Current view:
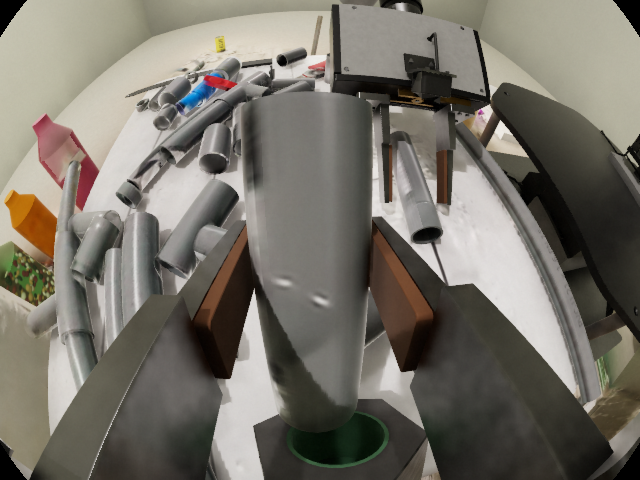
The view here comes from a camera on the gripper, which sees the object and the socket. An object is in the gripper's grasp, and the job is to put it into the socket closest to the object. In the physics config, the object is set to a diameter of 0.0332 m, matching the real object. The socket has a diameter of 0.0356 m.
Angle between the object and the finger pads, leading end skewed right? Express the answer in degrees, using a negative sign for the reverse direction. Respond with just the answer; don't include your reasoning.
0

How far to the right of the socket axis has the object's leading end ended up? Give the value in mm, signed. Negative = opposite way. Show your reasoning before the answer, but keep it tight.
Leading end at [316, 399], socket at [337, 434]
Gap along the axis ≈ 10.5 mm
Pushed straight in, it lands at [317, 420]
Its miss has a component of 19.3 px left
Scale that way ≈ 2.52 px/mm
Offset = 19.3 / 2.52 = 7.7 mm
Final answer: -7.7

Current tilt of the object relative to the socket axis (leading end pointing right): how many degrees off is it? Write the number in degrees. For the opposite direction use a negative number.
-1

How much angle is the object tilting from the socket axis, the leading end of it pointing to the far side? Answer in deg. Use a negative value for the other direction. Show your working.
If it were straight, the object would be seen about 60° from end-on
It's seen about 37° from end-on
Its tail end leans 60 - 37 = 23° to the near side, so its leading end points to the far side
Final answer: 23

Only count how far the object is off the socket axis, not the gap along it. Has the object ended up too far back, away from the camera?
Yes

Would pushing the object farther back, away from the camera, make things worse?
Yes
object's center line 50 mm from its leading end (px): [311, 297]
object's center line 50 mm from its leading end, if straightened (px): [310, 279]
